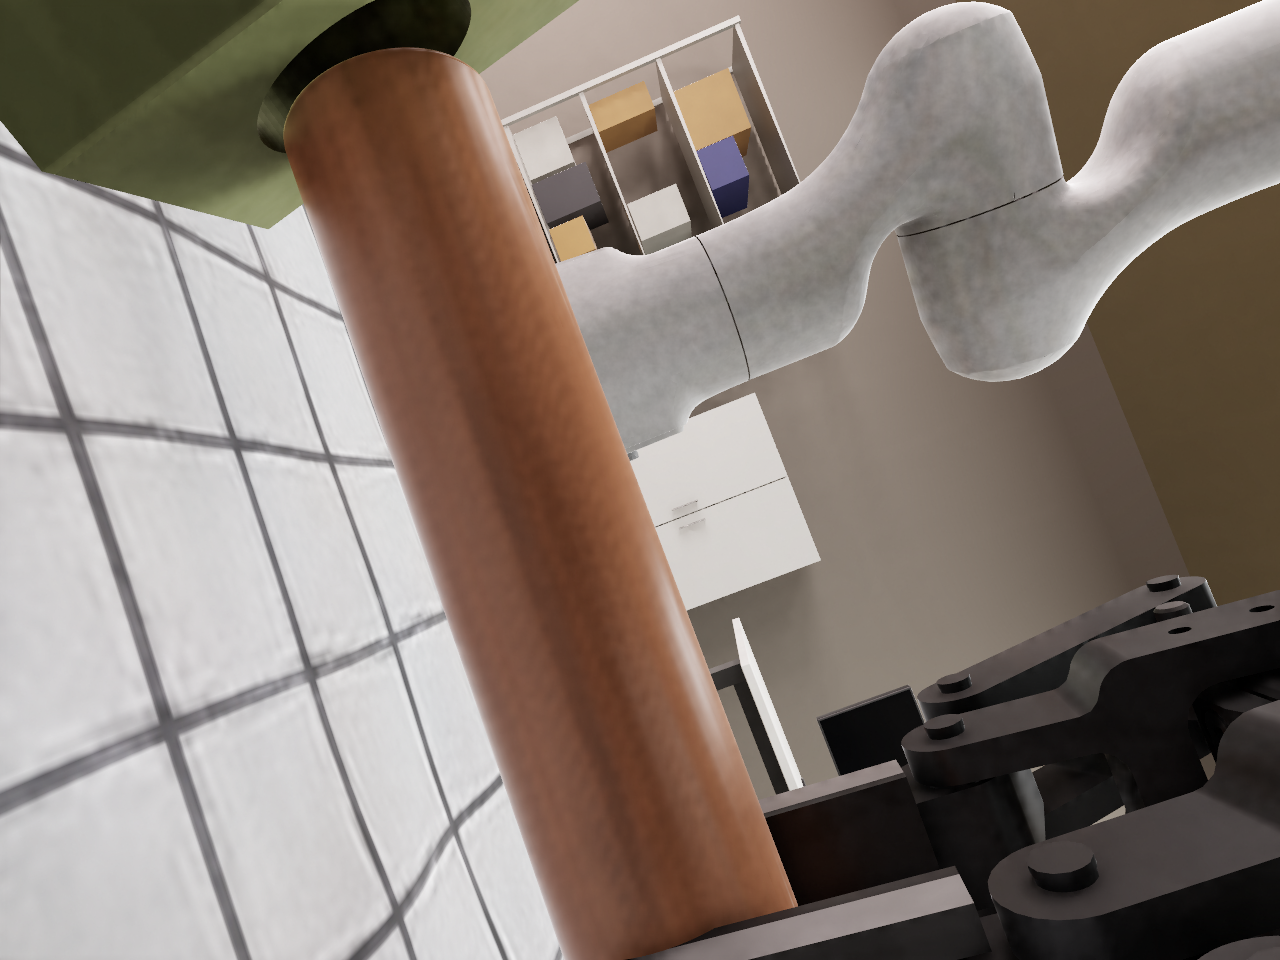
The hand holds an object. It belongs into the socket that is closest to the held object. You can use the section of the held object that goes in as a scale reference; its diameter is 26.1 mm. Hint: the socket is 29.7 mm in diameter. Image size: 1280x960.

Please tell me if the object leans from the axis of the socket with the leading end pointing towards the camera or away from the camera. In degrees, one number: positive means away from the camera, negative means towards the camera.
+18
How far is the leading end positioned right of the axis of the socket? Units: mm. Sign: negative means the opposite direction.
-1.0
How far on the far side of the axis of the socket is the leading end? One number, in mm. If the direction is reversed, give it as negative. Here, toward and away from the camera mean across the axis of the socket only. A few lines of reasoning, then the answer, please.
Leading end at (390, 120), socket at (369, 76)
Gap along the axis ≈ 4.3 mm
Pushed straight in, it lands at (368, 89)
Its miss has a component of 10.6 px away from the camera
Scale that way ≈ 3.42 px/mm
Offset = 10.6 / 3.42 = 3.1 mm
Final answer: +3.1
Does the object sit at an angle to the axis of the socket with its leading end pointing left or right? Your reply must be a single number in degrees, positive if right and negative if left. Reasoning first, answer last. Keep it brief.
Leading end at (390, 120)
50 mm back along its center line: (525, 493)
If it were straight, that would be at (616, 445)
The difference has a component of 93.8 px left
At about 7.77 px/mm, that's 93.8 / 7.77 = 12.1 mm
Its tail end leans asin(12.1 / 50) = 14° that way, so its leading end points right
Final answer: +14
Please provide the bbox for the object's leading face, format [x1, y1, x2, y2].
[280, 41, 489, 183]
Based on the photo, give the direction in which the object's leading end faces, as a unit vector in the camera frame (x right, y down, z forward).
[-0.35, -0.93, 0.10]
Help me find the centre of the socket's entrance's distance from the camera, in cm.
10.7 cm
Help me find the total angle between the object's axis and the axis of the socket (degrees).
23
